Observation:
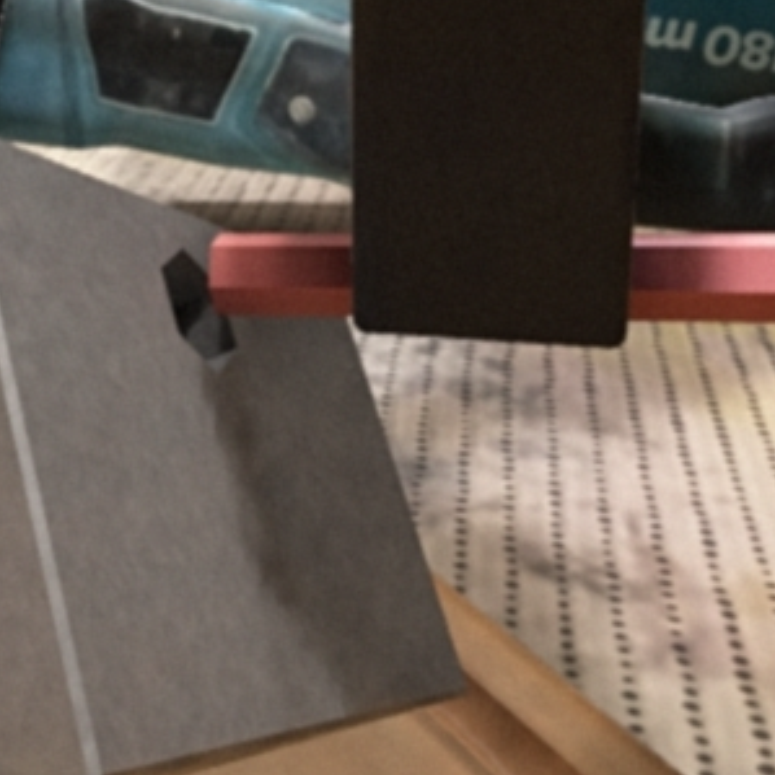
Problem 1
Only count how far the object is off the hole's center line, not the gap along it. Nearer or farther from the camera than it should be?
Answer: farther
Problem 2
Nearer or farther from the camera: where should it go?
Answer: nearer
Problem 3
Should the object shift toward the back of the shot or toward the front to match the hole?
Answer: Toward the front
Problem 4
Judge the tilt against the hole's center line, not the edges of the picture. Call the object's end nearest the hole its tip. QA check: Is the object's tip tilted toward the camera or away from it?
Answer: The tip is tilted 9° toward the camera.
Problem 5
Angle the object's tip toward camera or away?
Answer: away
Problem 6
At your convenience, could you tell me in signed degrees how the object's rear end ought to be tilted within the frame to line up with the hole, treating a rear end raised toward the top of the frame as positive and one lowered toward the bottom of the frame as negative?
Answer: +23°
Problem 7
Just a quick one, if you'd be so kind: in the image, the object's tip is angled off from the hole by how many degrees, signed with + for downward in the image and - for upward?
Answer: -23°
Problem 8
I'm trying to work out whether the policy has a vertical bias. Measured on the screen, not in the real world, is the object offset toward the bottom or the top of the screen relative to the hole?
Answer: Top
